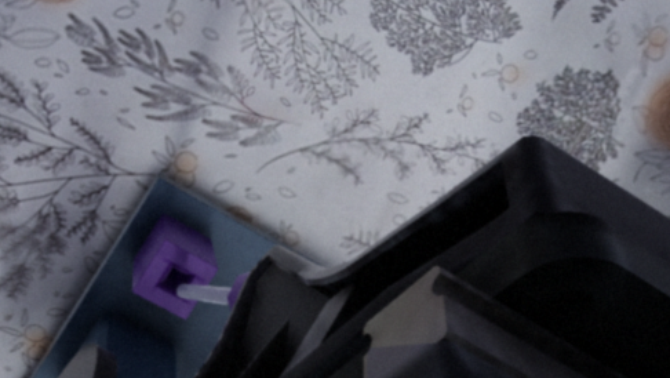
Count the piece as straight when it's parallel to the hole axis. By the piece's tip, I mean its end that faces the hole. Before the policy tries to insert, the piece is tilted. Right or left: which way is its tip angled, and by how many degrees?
Left, 14 degrees

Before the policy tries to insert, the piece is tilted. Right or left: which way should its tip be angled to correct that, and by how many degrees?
Right, 14 degrees

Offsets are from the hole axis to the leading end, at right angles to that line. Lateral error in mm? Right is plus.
2.0 mm

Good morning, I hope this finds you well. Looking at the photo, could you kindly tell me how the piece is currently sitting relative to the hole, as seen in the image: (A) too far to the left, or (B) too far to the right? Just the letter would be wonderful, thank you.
B

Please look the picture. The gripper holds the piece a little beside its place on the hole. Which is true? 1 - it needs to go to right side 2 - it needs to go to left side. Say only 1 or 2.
2

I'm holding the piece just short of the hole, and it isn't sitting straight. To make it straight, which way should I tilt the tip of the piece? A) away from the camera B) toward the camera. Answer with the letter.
B
